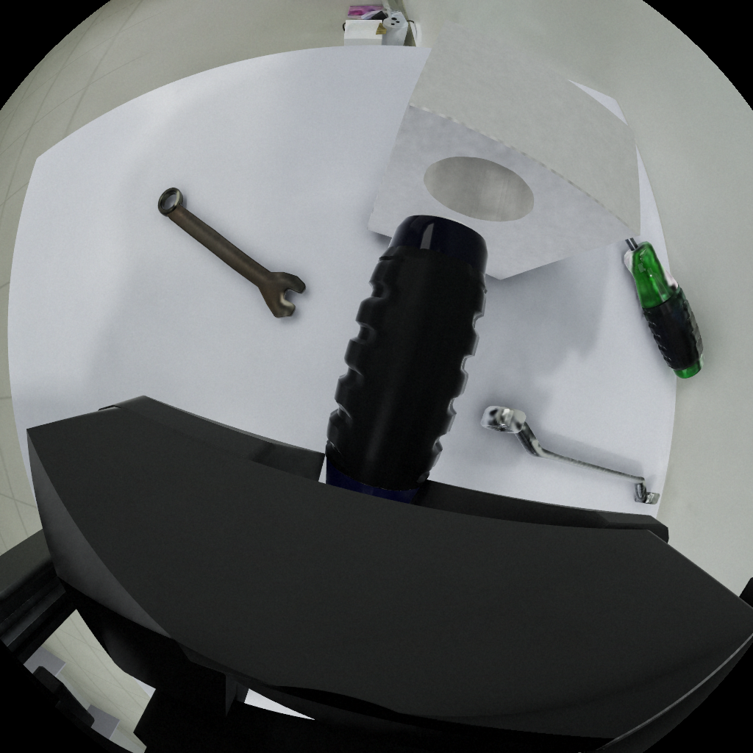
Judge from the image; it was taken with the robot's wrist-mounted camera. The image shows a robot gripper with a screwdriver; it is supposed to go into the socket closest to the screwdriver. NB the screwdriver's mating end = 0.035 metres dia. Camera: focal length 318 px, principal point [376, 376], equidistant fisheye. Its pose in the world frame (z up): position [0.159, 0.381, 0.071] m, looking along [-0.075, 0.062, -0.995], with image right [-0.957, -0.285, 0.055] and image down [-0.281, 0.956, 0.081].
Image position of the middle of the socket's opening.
[478, 192]

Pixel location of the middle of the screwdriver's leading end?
[446, 225]

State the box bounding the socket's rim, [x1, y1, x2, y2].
[423, 156, 533, 221]

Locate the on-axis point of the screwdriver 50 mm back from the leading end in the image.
[399, 390]

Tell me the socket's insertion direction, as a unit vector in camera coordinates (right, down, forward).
[0.29, -0.96, -0.06]

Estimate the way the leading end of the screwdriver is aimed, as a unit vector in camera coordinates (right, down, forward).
[0.28, -0.95, -0.15]

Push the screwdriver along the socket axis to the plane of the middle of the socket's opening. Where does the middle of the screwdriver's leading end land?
[461, 169]

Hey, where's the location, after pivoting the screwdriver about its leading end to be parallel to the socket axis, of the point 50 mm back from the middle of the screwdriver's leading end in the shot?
[398, 392]

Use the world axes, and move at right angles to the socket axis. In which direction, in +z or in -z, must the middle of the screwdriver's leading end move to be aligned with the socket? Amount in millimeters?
-z, 9.7 mm

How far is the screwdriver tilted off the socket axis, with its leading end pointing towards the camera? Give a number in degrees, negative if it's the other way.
5.0

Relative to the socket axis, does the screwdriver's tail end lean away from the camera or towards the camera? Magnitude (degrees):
away, 5.0°

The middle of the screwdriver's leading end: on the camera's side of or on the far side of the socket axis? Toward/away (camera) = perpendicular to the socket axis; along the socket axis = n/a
camera's side

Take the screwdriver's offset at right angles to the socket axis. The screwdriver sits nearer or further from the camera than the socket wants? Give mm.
Nearer, 11.3 mm.

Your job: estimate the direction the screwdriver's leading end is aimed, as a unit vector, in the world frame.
[0.01, -1.00, 0.09]

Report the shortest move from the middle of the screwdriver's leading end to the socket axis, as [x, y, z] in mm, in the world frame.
[-9.2, 0.0, -9.7]

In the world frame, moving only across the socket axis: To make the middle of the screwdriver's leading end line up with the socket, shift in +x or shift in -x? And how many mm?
-x, 9.2 mm

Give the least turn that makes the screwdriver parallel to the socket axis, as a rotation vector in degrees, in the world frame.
[5, 0, -1]

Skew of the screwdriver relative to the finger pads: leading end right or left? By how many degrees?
left, 0.3°
